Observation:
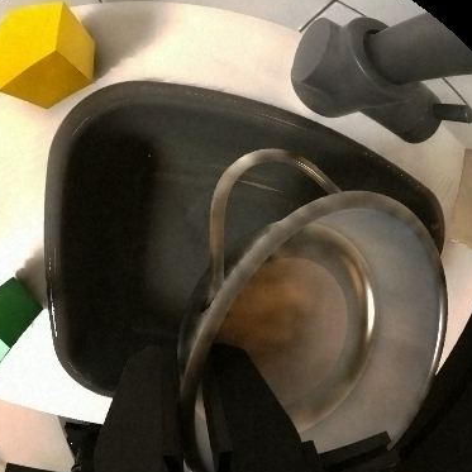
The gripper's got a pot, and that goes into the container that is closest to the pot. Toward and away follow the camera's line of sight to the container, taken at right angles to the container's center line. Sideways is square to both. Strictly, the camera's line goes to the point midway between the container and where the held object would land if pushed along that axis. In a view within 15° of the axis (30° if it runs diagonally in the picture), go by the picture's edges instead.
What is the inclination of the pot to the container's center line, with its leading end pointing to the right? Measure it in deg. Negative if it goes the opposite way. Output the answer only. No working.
-16
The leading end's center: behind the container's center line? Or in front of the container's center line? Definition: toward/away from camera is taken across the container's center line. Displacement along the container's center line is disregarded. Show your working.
Leading end at (289, 338), container at (275, 297)
Gap along the axis ≈ 15.5 mm
Pushed straight in, it lands at (279, 322)
Its miss has a component of 22.1 px away from the viewer
Scale that way ≈ 1.55 px/mm
Offset = 22.1 / 1.55 = 14.3 mm
So: behind
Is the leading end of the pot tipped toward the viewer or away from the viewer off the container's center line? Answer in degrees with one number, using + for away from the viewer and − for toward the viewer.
7
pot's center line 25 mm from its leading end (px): (318, 357)
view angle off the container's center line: 33 degrees
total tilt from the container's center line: 17 degrees
